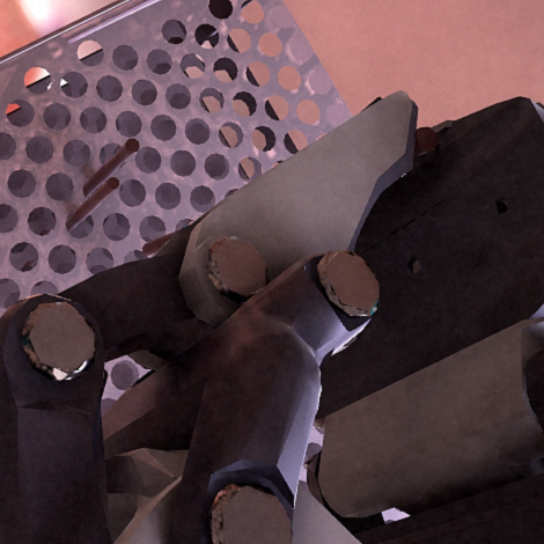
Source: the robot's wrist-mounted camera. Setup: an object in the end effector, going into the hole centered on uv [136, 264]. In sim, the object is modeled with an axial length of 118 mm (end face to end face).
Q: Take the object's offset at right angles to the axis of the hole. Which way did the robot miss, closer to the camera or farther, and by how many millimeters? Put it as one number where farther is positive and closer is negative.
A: -5 mm
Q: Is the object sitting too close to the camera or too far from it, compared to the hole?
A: Too close
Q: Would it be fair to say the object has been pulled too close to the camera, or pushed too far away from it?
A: pulled
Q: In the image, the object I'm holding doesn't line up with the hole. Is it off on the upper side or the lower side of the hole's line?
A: upper
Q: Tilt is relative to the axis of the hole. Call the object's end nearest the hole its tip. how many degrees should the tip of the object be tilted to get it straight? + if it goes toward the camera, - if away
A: -2°
